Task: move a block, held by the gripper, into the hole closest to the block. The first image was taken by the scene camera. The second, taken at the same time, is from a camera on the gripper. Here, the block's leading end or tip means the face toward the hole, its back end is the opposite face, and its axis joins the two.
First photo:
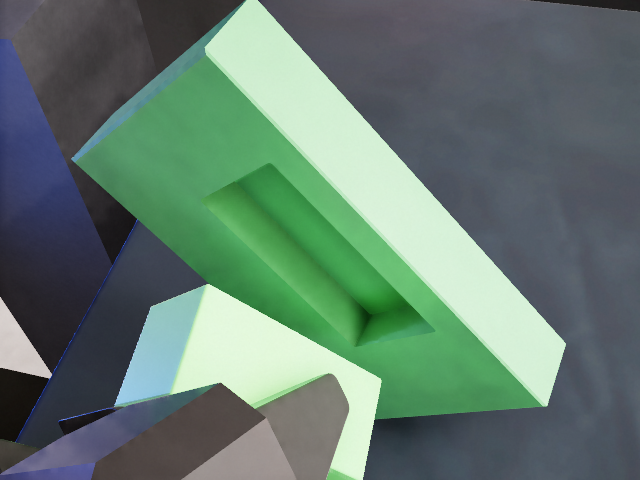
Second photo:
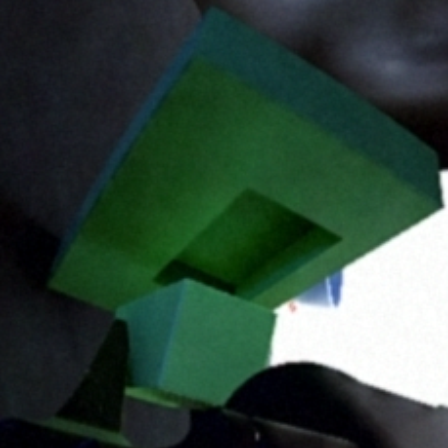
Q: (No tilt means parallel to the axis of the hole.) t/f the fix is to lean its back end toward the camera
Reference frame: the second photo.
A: true
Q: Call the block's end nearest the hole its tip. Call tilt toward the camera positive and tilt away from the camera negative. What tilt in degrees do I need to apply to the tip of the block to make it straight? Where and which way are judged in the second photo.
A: -14°
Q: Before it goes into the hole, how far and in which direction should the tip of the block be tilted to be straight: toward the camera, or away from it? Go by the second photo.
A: 14° away from the camera
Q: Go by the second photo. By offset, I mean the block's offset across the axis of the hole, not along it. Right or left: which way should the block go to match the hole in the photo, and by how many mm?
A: Right, 12.8 mm
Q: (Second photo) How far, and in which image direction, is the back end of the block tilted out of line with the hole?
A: 4° to the left
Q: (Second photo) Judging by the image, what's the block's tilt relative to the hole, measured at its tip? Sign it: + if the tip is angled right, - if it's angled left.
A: 4°
